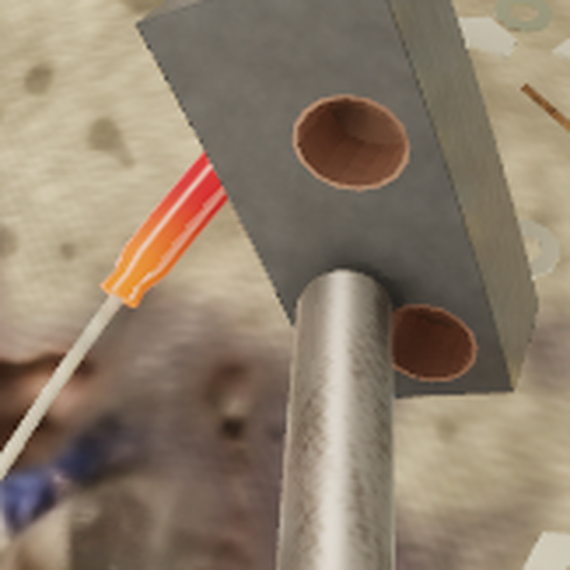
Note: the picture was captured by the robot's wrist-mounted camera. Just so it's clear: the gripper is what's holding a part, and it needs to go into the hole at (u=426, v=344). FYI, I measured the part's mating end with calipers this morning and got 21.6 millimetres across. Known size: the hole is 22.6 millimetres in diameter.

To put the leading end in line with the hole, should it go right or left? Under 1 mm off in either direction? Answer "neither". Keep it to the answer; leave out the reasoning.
Right
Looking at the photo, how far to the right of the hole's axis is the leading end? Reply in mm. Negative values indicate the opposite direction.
-21.8
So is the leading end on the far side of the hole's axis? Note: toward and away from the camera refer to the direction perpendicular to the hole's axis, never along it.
No
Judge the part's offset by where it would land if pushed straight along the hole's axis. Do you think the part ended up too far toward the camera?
Yes
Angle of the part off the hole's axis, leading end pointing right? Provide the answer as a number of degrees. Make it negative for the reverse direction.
-14
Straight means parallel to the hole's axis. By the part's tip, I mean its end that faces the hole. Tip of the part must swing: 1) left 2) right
2
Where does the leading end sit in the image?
(344, 302)
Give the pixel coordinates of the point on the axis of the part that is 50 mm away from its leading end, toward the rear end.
(339, 442)
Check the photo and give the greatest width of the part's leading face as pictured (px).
90 px
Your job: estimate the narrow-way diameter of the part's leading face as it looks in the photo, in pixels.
65 px
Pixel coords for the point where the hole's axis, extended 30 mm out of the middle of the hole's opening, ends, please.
(398, 416)
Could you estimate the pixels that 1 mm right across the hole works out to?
4.1
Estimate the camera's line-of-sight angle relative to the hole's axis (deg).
38 degrees
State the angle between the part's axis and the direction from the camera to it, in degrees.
37 degrees
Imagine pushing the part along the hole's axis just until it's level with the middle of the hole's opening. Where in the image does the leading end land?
(351, 290)
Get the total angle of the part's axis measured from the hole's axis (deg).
14 degrees
